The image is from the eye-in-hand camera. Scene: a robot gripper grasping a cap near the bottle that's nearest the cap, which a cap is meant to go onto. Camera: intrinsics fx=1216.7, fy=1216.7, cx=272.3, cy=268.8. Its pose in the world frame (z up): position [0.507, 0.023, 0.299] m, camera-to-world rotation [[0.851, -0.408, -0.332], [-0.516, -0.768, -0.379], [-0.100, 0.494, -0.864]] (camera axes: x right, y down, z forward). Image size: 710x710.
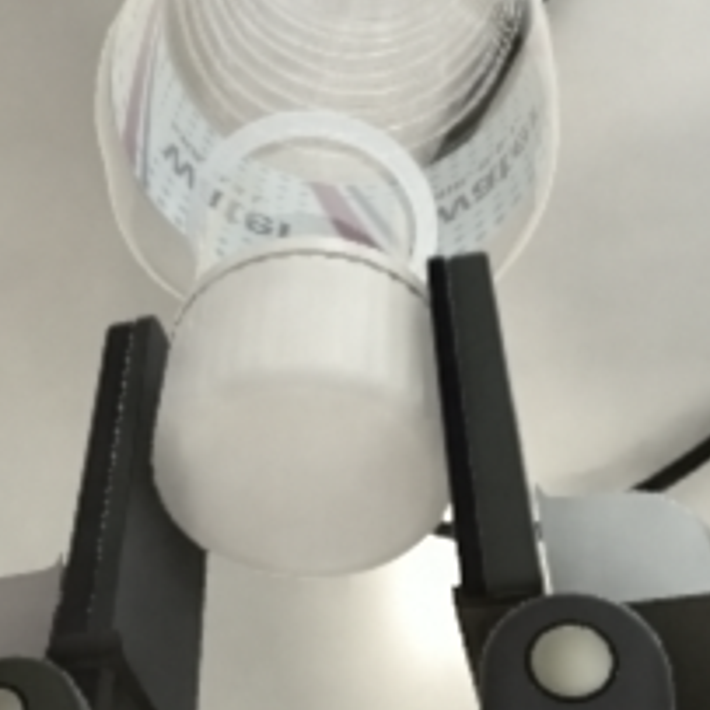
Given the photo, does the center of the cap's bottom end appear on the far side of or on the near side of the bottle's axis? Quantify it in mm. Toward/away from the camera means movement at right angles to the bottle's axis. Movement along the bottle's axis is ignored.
far side, 2 mm

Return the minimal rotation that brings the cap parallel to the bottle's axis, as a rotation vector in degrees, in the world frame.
[-6, 1, 0]

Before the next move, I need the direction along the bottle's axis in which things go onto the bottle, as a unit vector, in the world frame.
[0.00, 0.00, -1.00]

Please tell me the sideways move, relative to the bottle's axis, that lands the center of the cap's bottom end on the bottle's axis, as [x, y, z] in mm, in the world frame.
[-0.3, 2.4, 0.0]

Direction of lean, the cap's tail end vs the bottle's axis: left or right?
right

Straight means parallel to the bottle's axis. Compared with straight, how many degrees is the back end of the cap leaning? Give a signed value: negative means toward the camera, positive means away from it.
+5°

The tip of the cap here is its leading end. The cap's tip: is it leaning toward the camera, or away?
toward

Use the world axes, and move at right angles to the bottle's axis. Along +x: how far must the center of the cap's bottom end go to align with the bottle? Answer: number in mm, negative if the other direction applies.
0

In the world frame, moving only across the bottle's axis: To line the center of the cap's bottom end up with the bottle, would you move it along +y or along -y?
+y
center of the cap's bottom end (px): [310, 350]
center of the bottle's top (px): [300, 309]
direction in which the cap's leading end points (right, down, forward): [0.06, -0.58, 0.81]
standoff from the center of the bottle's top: 5 mm
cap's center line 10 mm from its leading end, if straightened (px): [302, 410]
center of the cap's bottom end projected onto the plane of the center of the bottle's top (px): [314, 325]
